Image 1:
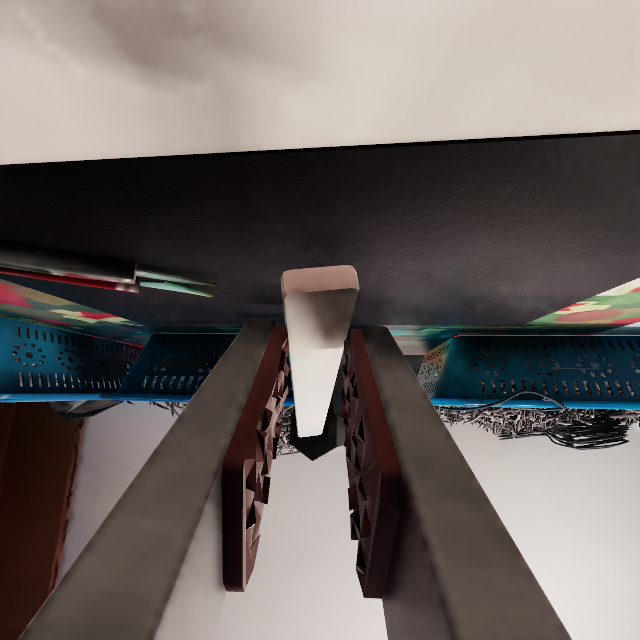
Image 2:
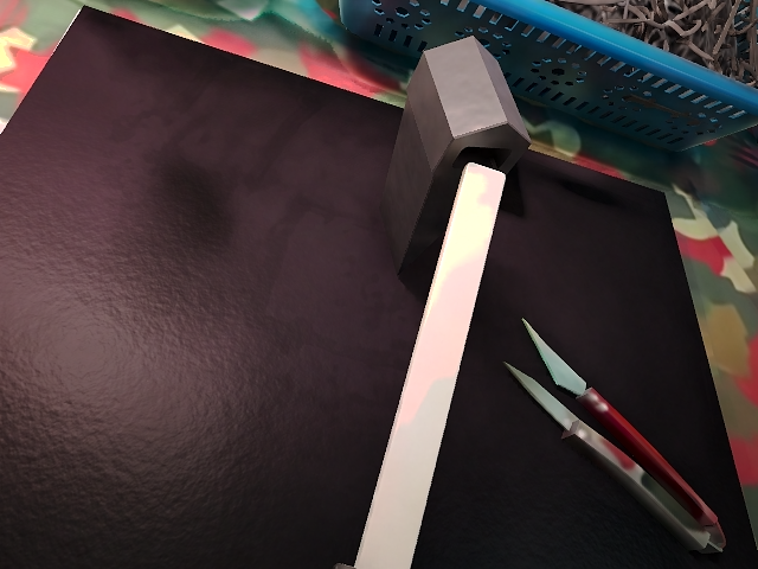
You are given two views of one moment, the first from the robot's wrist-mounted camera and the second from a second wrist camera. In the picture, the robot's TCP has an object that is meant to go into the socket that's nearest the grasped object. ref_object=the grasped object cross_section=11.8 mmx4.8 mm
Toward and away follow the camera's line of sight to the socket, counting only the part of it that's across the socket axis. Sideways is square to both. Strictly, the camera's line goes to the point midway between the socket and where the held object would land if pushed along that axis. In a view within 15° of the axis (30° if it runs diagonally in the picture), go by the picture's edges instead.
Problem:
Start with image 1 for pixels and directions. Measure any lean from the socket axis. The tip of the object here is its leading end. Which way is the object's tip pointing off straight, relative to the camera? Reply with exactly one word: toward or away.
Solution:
away
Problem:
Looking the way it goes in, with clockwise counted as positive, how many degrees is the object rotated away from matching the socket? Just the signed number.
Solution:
-11.1
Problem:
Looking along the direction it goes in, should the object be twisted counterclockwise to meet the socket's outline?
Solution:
No.
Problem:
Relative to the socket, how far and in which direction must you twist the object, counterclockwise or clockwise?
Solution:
Twist it 11.1° clockwise.
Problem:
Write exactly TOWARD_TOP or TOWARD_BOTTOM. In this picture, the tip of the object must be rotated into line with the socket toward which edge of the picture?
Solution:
TOWARD_TOP
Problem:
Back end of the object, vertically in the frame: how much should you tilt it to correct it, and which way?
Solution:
9.1°, down
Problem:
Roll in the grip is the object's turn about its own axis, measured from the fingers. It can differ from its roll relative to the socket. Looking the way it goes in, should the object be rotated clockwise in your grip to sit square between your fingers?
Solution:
Yes
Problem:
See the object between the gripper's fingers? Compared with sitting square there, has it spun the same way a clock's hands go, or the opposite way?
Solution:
It has spun the opposite way to a clock's hands, by 10.2°.
